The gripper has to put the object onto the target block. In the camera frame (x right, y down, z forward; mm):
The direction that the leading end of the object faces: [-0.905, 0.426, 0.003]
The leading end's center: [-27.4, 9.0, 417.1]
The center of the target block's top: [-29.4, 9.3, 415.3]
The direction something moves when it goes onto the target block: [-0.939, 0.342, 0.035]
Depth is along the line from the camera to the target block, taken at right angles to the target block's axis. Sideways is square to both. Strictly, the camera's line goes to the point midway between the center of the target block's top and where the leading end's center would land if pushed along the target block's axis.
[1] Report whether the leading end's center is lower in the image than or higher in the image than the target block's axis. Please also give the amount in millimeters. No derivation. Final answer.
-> Lower, 0.4 mm

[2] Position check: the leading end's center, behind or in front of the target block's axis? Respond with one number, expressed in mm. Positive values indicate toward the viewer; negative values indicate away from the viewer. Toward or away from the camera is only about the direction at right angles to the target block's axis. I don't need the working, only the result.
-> -1.9

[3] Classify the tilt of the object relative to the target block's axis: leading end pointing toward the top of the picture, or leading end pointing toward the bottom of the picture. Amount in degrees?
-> Down, 5 degrees

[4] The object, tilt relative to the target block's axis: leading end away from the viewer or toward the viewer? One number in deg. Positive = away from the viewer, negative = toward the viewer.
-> -2
